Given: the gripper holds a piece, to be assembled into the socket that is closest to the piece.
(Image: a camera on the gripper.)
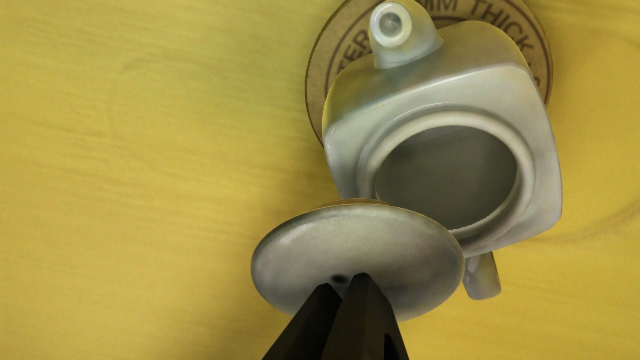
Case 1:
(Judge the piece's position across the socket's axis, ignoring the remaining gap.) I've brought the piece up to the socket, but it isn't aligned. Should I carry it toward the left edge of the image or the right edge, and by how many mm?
The right edge, 26 mm

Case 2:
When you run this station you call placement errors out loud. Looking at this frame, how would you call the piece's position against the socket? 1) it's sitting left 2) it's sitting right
1

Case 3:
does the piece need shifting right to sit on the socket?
yes

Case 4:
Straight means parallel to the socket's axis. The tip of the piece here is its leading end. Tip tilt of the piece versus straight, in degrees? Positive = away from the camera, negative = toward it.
-14.2°

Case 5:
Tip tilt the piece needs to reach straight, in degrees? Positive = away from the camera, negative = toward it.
+14.2°

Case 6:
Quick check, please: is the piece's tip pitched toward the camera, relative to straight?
Yes

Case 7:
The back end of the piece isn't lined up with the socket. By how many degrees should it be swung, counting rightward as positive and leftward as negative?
-2.2°

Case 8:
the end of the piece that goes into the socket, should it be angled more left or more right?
right

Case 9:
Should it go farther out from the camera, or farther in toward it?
Farther in toward the camera, 6 mm.

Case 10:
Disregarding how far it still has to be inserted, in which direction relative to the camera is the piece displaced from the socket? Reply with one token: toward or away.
away

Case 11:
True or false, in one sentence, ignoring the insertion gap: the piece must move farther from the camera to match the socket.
False, it must not move farther from the camera.
